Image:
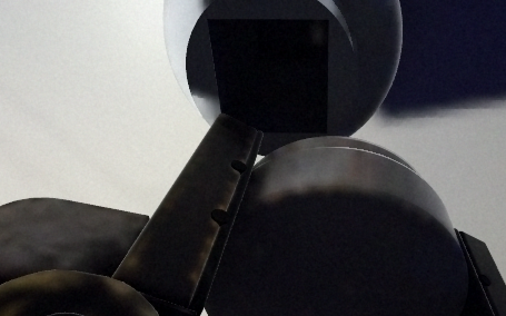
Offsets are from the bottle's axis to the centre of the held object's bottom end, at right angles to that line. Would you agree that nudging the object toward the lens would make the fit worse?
No
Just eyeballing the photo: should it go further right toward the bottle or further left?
It should go further left.
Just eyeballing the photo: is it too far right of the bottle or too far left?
It's too far right.
